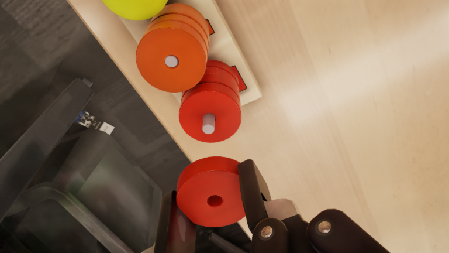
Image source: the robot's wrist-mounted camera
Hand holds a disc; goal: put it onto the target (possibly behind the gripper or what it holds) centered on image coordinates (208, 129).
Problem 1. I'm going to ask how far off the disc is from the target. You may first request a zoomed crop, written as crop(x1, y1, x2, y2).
crop(160, 80, 300, 220)
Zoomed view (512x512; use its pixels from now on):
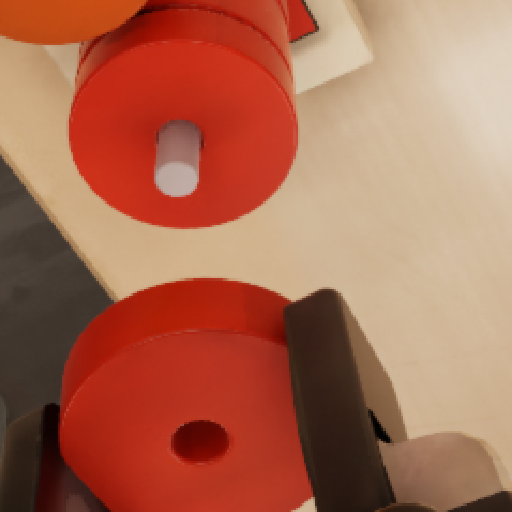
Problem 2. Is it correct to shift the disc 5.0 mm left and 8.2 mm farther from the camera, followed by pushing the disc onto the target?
Not yet. That move goes the wrong way. Tilt the disc's rear end 3 degrees left and 3 degrees farther from the camera, pivoting on its leading end. Move the disc 5.0 mm left and 8.2 mm closer to the camera. Then slide it straight on.
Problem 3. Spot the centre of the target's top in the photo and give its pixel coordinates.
x=176, y=180
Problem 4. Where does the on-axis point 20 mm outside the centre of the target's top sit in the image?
x=170, y=264
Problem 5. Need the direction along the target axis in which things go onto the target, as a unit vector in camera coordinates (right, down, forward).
[0.00, -0.58, 0.81]
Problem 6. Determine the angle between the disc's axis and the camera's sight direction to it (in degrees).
43 degrees
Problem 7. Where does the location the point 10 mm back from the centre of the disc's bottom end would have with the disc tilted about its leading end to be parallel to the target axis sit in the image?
x=199, y=442
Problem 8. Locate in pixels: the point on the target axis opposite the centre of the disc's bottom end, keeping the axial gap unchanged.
x=165, y=338
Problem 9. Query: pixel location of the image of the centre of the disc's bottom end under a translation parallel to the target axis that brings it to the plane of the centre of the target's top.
x=206, y=223
